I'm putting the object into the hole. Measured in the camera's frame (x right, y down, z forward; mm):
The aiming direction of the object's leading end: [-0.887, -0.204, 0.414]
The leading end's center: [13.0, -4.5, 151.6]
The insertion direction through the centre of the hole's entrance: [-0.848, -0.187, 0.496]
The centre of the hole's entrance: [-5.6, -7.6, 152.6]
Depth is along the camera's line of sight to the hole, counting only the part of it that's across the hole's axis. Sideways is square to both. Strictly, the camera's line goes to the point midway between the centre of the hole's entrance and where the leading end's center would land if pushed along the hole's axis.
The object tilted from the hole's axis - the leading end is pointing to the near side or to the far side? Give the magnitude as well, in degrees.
5 degrees to the near side
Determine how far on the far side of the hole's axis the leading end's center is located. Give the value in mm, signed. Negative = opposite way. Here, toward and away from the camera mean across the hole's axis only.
8.4
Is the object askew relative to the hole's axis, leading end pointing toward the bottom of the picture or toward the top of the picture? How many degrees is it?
1 degree up
